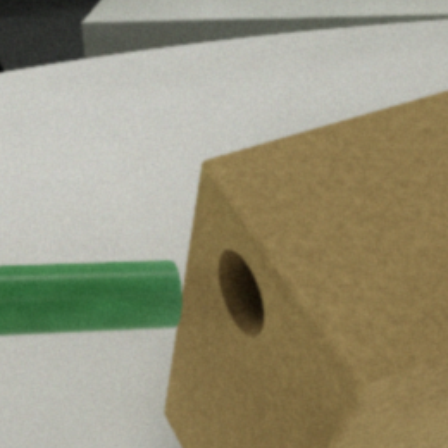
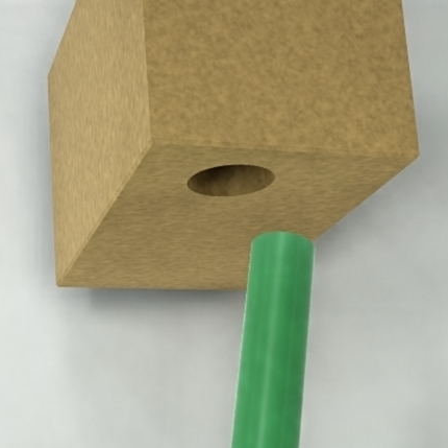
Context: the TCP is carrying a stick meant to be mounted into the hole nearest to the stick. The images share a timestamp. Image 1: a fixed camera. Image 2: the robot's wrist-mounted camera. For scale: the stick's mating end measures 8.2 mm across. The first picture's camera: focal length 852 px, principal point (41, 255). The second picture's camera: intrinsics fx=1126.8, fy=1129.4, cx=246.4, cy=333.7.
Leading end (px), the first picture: (171, 294)
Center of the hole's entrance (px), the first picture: (240, 293)
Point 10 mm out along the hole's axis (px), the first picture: (170, 315)
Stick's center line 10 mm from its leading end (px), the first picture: (88, 297)
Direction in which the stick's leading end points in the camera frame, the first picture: [0.99, -0.04, 0.14]
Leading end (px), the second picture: (283, 247)
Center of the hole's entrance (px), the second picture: (231, 181)
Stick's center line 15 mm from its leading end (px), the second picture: (272, 358)
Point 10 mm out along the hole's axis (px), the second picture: (236, 252)
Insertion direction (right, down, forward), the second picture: [-0.08, -0.97, 0.22]
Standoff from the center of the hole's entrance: 12.0 mm
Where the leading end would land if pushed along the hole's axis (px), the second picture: (275, 156)
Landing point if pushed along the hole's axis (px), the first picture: (262, 265)
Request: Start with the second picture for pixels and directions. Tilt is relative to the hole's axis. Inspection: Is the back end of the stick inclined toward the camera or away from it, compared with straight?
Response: The back end is inclined 11° toward the camera.
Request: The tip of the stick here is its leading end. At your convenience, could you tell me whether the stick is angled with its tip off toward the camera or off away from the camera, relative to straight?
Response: Away
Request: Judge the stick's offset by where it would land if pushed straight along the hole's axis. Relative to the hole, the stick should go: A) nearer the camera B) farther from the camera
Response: B
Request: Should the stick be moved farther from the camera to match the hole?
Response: Yes
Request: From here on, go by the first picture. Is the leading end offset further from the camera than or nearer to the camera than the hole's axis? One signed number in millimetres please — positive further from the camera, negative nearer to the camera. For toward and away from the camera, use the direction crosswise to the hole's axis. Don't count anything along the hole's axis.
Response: -9.3
